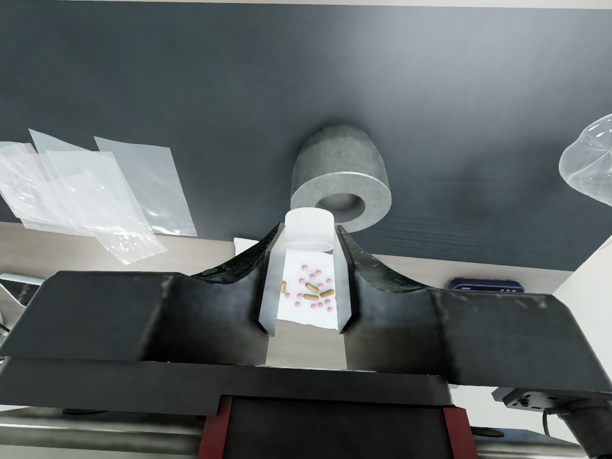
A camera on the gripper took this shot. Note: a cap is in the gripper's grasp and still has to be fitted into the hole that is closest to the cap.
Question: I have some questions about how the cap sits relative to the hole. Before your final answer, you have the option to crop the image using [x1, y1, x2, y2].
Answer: [200, 150, 370, 320]
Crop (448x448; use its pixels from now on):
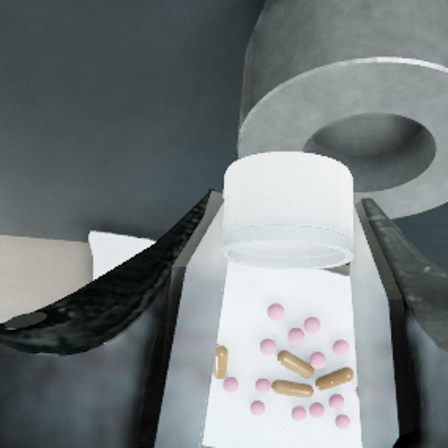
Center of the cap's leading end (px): (288, 173)
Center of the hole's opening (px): (367, 156)
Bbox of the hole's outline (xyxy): [301, 113, 436, 192]
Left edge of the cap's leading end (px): (225, 173)
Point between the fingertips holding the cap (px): (288, 191)
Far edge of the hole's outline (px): (365, 193)
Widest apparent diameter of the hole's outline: 135 px
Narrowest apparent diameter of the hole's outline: 79 px
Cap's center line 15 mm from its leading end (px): (286, 232)
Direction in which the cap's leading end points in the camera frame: [0.04, -0.95, 0.30]
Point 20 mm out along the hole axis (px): (372, 226)
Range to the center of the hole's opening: 14.8 cm
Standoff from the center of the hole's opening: 4.4 mm
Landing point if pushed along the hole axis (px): (288, 159)
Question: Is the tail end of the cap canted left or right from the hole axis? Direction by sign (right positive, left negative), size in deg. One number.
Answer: -2
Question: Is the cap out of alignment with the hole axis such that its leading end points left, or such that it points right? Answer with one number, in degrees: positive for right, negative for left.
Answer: +2
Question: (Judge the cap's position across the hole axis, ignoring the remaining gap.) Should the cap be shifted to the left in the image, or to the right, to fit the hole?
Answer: It should be shifted to the right.
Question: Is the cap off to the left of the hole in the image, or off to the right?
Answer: It's off to the left.
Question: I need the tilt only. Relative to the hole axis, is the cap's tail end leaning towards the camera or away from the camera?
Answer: Away
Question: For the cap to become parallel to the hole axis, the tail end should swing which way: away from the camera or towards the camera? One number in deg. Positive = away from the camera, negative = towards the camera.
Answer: -14
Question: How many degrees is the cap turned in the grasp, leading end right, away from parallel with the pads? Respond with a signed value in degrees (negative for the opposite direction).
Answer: 0
